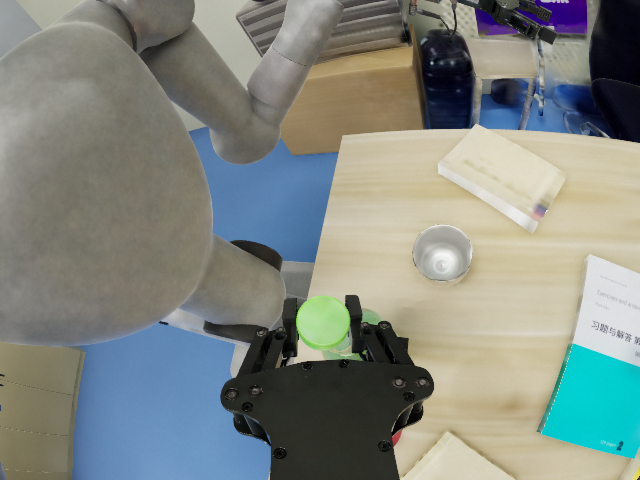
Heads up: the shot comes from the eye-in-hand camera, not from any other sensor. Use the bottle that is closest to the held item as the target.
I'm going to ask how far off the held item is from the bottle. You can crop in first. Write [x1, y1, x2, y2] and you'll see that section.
[280, 270, 380, 370]
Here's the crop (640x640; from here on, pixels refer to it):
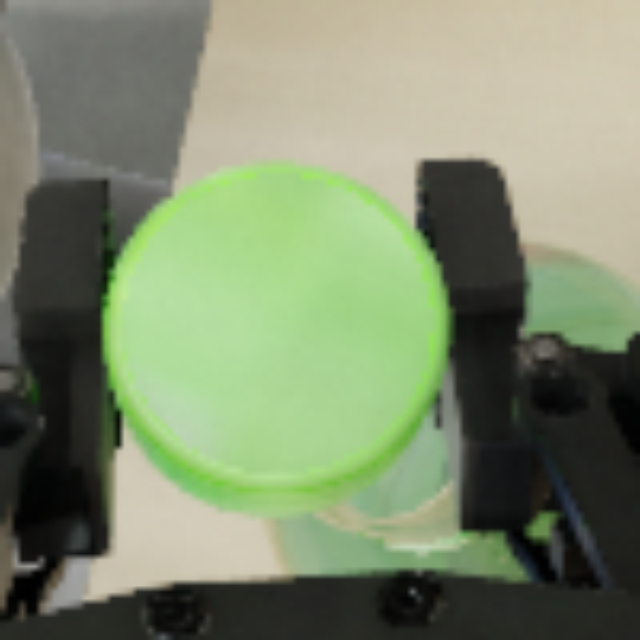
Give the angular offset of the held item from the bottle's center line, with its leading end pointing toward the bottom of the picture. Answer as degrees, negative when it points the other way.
10
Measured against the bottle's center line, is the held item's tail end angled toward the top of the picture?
yes
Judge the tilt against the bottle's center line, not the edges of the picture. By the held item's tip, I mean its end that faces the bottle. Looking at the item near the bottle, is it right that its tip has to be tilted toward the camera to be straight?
Yes
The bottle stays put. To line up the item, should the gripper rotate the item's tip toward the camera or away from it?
Rotate the tip 18° toward the camera.
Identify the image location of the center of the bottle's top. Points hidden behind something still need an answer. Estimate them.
x=377, y=421
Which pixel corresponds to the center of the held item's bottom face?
x=273, y=359
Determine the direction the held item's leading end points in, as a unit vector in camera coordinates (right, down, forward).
[0.01, 0.47, 0.88]
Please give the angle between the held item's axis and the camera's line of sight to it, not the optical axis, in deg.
11
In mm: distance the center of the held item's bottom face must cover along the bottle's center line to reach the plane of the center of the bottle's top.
33.8 mm
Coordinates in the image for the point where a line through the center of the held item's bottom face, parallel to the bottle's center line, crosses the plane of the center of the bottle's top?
x=380, y=407
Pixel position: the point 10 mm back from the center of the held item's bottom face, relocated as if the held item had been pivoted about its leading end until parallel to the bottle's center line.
x=234, y=341
